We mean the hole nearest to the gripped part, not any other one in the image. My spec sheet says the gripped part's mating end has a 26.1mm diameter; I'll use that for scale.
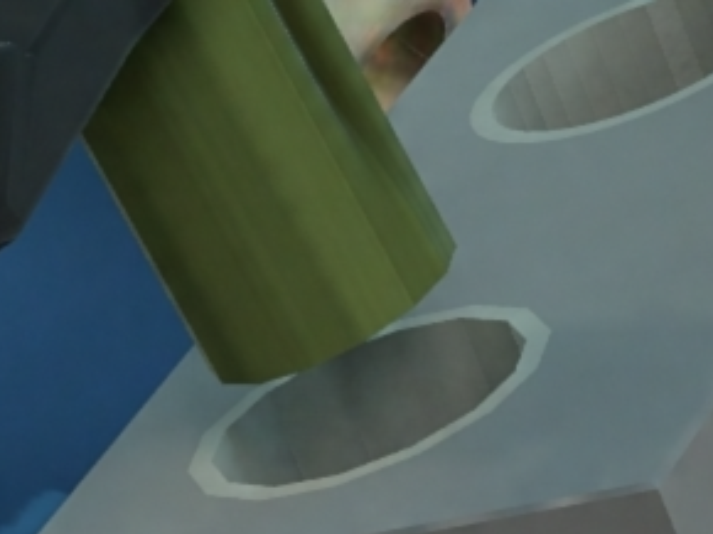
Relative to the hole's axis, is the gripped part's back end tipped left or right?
Left
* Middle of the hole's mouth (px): (368, 401)
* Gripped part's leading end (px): (332, 308)
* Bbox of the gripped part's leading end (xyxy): [213, 232, 453, 385]
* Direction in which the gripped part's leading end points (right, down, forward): [0.47, 0.81, 0.35]
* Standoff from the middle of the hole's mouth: 10 mm
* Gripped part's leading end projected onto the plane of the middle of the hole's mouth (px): (371, 398)
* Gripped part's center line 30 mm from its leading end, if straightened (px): (212, 23)
